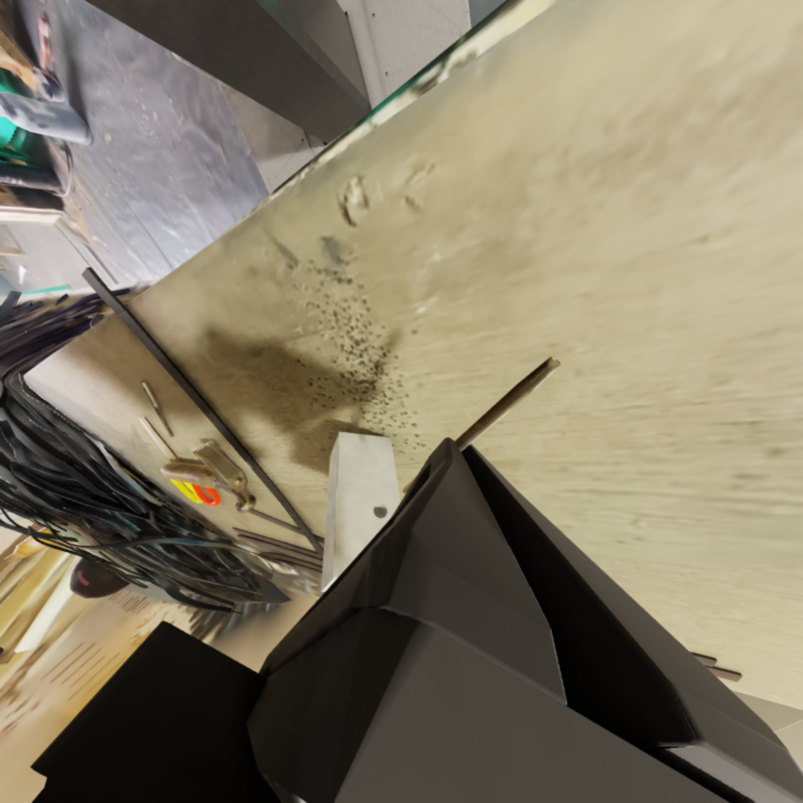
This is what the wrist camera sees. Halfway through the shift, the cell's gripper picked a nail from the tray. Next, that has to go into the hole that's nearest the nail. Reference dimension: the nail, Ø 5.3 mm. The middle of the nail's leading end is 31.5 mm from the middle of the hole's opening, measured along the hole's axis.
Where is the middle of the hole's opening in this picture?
(380, 510)
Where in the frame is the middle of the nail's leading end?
(406, 491)
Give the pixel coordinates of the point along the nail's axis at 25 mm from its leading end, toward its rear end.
(429, 471)
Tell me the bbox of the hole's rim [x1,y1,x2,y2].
[373, 503, 387, 518]
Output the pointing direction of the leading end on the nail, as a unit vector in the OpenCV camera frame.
[-0.42, 0.63, 0.65]
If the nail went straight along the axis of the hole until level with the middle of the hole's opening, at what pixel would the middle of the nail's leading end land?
(386, 513)
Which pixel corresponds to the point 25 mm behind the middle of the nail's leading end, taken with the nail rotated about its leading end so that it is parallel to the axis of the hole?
(427, 468)
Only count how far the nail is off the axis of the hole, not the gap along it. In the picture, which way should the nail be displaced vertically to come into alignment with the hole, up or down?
Up
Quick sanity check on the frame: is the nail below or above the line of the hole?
Below
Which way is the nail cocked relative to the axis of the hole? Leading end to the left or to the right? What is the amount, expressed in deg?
left, 3°
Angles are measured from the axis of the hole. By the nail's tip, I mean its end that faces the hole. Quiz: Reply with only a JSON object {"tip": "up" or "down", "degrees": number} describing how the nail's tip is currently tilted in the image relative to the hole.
{"tip": "up", "degrees": 3}
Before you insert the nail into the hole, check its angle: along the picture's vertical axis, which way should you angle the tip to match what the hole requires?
Down
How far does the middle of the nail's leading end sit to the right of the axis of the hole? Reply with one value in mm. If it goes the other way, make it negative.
4
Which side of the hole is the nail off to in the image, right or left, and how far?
Right, 4 mm
